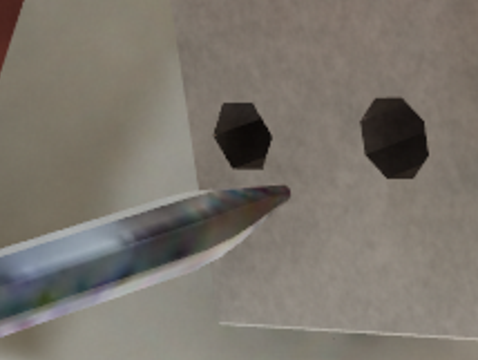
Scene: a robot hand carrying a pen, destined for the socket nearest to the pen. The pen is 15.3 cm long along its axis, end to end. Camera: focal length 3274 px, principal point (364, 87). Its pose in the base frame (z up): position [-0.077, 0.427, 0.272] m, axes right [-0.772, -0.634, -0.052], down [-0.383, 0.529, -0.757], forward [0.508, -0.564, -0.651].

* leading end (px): (287, 191)
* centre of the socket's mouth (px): (394, 138)
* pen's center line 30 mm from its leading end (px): (93, 266)
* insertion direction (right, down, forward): [0.61, -0.22, 0.76]
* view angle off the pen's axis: 42 degrees
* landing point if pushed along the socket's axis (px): (370, 159)
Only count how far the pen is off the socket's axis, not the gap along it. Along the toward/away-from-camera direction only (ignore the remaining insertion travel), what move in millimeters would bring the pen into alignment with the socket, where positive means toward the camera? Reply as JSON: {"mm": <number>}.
{"mm": 4}
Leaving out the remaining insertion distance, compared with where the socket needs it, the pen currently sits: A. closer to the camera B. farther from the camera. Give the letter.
B
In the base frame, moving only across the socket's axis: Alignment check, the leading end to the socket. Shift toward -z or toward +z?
+z
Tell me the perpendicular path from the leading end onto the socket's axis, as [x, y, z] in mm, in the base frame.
[-2.4, -1.3, 3.3]
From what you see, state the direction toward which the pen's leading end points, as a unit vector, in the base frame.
[0.00, -0.93, -0.36]
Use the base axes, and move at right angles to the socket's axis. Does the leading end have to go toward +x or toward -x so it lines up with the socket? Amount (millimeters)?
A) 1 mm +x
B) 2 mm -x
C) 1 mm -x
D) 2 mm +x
B
